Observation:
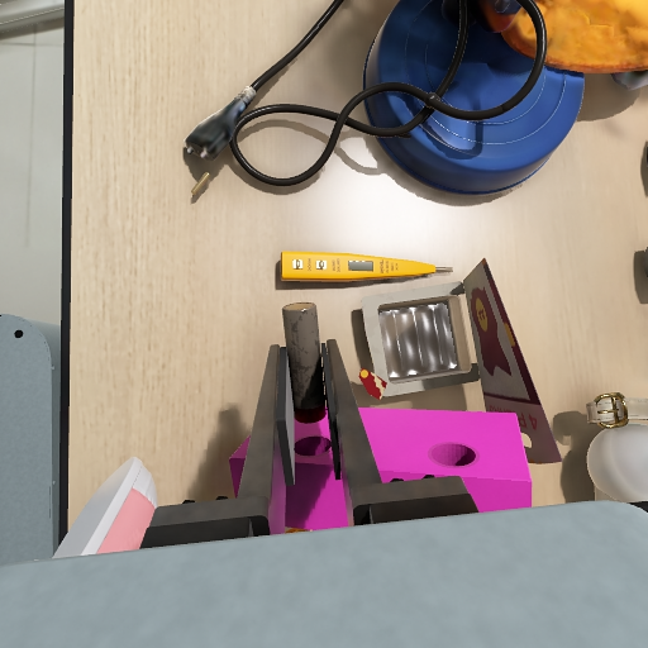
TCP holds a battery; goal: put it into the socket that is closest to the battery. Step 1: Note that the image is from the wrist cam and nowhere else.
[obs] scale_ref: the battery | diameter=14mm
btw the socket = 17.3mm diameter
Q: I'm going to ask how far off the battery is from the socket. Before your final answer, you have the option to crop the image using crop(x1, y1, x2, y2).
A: crop(240, 300, 430, 490)
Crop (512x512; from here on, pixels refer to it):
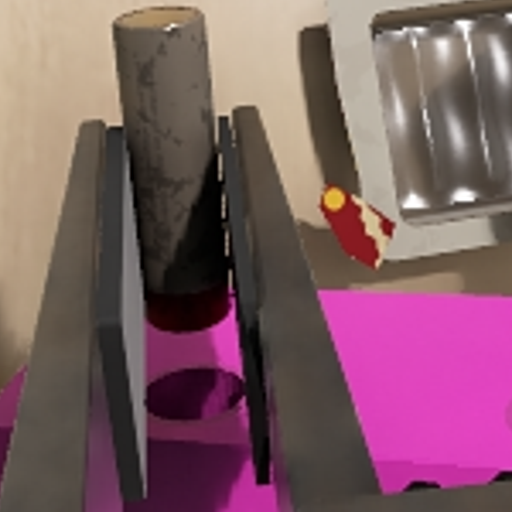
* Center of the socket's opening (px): [193, 393]
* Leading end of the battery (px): [188, 320]
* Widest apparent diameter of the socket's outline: 105 px
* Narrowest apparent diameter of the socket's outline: 52 px
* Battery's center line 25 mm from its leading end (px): [174, 174]
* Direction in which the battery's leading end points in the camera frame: [0.08, 0.96, 0.27]
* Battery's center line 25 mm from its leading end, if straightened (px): [172, 173]
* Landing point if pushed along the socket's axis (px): [197, 398]
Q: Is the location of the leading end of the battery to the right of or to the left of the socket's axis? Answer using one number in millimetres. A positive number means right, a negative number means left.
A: 0.6
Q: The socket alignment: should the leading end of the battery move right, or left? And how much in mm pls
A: 0.6 mm left
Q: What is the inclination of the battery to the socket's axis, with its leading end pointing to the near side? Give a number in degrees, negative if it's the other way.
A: -2
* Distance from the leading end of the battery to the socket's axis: 2.1 mm
